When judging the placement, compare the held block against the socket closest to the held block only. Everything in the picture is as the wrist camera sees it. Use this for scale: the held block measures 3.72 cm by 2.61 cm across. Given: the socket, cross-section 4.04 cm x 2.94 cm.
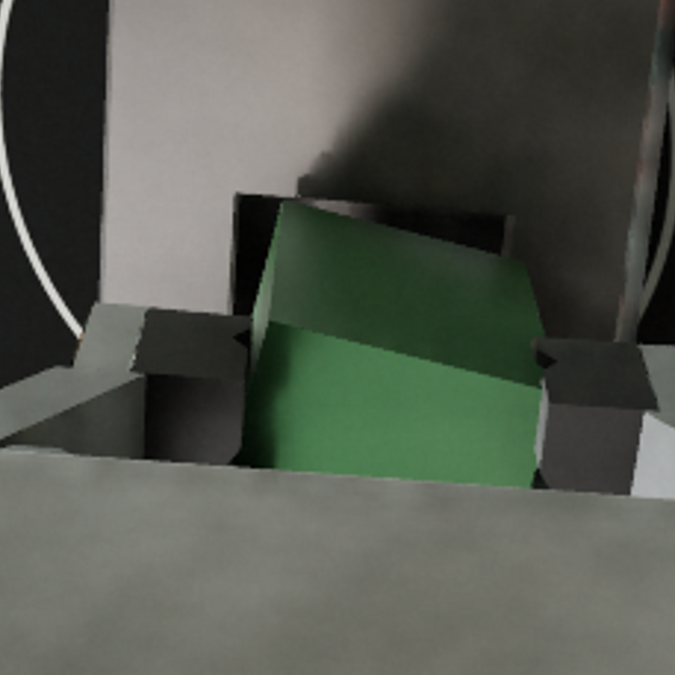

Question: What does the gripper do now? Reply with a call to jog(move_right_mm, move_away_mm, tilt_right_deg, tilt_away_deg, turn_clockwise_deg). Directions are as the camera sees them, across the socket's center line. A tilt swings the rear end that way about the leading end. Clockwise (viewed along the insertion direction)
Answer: jog(0.1, -0.2, -1, -1, -10)

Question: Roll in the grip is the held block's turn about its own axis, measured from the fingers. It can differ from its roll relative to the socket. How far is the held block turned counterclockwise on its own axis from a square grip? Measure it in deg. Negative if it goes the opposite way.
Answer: -10.3

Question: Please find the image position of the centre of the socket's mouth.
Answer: (359, 385)

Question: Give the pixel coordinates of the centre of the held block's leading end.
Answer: (358, 390)

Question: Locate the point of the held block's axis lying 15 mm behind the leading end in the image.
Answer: (359, 445)

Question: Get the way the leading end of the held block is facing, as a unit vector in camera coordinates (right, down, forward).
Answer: [-0.03, -0.38, 0.93]

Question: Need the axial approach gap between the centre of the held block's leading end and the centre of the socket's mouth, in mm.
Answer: 1.1 mm

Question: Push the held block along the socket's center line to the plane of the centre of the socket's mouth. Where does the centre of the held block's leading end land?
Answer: (358, 387)

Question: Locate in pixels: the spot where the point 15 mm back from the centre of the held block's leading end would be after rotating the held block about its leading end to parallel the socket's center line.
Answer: (356, 442)
